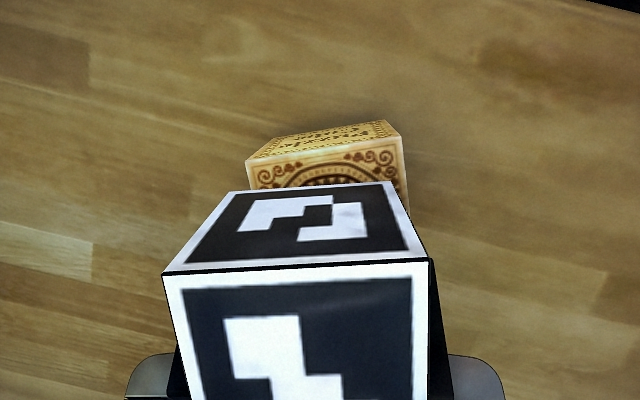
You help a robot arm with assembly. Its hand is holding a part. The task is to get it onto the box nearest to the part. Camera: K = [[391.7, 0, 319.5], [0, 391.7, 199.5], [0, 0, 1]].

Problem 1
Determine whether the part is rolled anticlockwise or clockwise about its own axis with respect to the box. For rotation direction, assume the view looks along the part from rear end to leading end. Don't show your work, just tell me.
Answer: clockwise
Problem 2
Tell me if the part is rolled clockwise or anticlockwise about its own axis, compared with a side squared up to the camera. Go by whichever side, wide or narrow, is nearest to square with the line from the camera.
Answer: anticlockwise
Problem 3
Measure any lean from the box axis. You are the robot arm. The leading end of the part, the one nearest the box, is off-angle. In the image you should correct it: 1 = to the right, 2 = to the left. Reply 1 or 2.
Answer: 1
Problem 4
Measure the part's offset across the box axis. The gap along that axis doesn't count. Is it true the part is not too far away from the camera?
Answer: No
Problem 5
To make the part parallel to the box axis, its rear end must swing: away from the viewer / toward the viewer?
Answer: toward
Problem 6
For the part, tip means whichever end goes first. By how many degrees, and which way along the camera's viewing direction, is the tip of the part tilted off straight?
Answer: 2° toward the camera
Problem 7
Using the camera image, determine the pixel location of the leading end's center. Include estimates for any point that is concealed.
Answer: (315, 259)
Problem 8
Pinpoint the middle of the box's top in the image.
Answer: (333, 223)
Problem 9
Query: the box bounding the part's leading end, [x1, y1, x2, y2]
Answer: [227, 180, 395, 328]
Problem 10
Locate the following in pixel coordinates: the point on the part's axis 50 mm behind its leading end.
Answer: (306, 358)
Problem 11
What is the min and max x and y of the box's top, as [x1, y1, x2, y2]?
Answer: [242, 134, 419, 299]
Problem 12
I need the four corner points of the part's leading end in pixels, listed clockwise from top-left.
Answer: (227, 191), (392, 180), (395, 321), (250, 328)
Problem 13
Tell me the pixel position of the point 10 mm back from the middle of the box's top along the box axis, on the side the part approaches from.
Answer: (333, 233)
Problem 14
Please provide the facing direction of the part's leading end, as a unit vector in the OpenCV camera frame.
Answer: [0.03, -0.33, 0.94]
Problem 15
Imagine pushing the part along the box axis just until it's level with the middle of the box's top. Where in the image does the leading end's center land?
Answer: (318, 245)
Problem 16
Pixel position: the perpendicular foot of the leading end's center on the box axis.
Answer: (332, 235)
